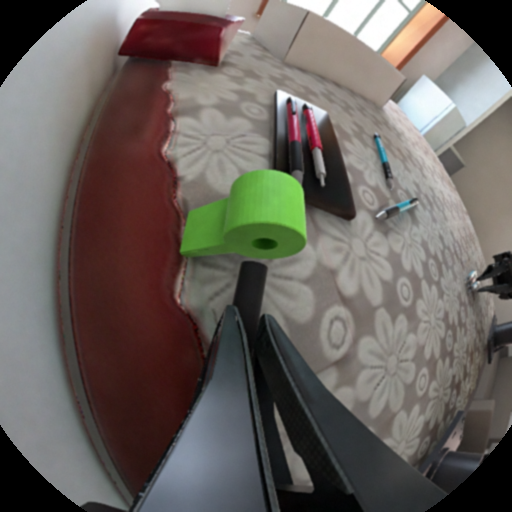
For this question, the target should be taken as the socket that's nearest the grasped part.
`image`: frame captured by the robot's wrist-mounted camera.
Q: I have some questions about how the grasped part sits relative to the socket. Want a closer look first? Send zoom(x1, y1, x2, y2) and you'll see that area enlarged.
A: zoom(170, 200, 330, 360)
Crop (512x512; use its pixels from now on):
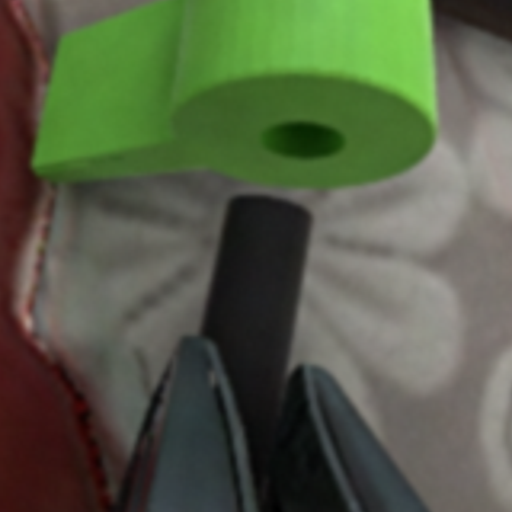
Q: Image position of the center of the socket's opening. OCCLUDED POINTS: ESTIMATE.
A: [302, 141]
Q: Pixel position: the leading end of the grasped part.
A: [269, 211]
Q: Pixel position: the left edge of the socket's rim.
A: [259, 139]
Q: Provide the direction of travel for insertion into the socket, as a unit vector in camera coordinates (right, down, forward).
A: [0.06, -0.93, 0.37]
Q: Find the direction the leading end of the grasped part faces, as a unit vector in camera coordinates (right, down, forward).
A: [0.17, -0.91, 0.38]
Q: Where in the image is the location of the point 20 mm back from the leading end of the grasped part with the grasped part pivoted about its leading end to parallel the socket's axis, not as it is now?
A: [258, 387]
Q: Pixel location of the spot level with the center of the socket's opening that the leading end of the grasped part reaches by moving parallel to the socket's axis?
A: [275, 119]
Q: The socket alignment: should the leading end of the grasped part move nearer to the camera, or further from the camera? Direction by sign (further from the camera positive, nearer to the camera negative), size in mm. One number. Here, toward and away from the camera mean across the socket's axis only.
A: 5.7
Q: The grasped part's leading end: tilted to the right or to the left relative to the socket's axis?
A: right
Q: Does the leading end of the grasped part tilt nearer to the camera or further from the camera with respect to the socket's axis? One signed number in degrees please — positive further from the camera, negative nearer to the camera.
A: 1
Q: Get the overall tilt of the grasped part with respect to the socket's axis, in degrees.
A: 7°
